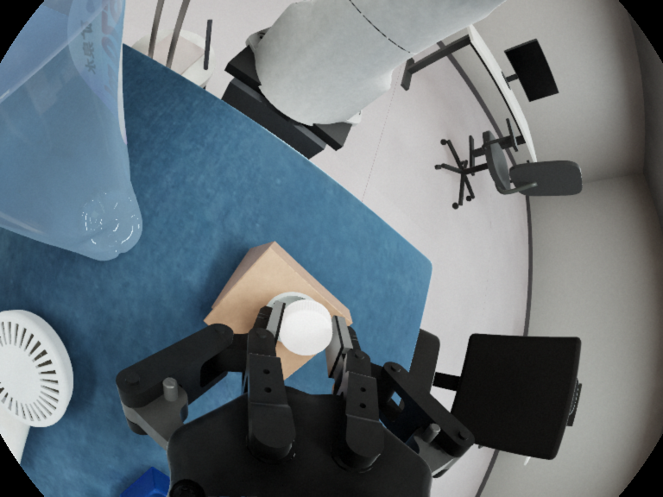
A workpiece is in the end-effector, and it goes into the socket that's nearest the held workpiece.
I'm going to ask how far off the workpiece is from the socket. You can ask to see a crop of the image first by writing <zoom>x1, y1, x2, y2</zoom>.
<zoom>230, 240, 390, 400</zoom>
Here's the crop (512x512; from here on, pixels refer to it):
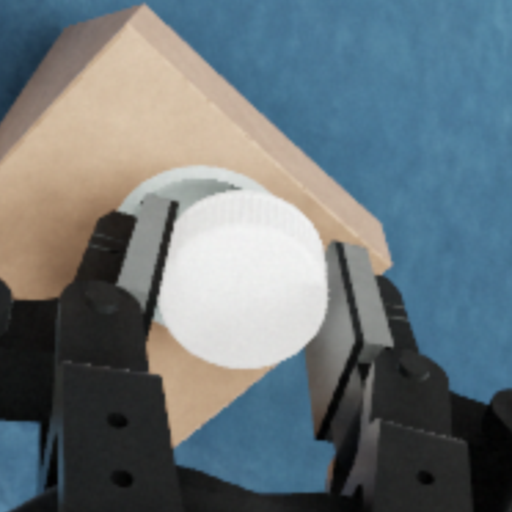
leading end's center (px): (243, 264)
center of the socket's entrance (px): (203, 255)
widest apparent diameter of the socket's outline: 166 px
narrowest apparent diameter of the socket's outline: 145 px
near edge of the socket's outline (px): (212, 179)
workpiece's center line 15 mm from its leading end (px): (242, 302)
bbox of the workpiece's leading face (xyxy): [162, 190, 324, 333]
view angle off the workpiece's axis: 27°
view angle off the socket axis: 28°
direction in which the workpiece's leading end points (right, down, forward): [-0.08, -0.19, 0.98]
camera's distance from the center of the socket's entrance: 18.9 cm
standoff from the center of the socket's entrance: 20.4 mm
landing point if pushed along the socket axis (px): (246, 221)
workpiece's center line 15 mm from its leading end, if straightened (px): (240, 303)

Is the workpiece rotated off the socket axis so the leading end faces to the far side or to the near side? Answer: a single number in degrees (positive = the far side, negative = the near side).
1

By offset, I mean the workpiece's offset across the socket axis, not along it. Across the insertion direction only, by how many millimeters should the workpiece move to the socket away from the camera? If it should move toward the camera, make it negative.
+9.7 mm

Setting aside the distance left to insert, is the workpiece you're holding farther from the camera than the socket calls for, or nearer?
Nearer
